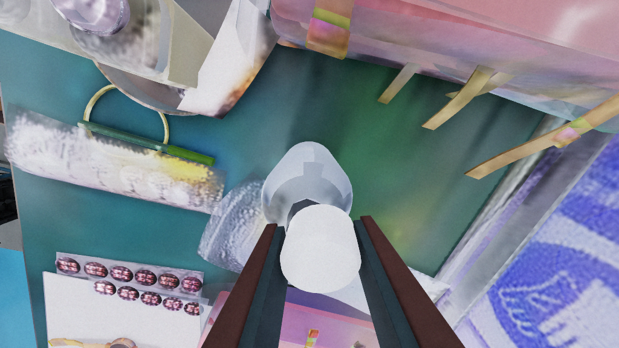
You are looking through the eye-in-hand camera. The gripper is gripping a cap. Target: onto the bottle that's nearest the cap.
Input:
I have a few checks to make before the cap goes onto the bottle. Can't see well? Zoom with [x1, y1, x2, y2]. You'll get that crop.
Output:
[210, 120, 390, 300]
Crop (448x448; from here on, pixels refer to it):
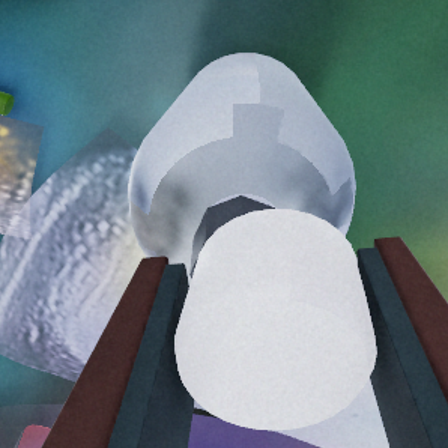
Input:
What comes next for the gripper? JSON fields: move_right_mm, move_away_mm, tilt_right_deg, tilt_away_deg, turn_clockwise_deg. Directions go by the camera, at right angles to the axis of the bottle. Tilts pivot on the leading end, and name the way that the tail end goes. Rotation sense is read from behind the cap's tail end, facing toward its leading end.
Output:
{"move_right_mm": -6.1, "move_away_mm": 11.9, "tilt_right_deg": 5, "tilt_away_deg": -5, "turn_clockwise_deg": 0}
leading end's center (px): (276, 277)
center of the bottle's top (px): (244, 273)
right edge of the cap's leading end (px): (358, 270)
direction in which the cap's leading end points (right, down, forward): [0.02, -0.41, 0.91]
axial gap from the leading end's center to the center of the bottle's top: 18.8 mm
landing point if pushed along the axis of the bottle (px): (265, 222)
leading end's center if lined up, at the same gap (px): (249, 336)
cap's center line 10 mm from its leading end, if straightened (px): (284, 317)
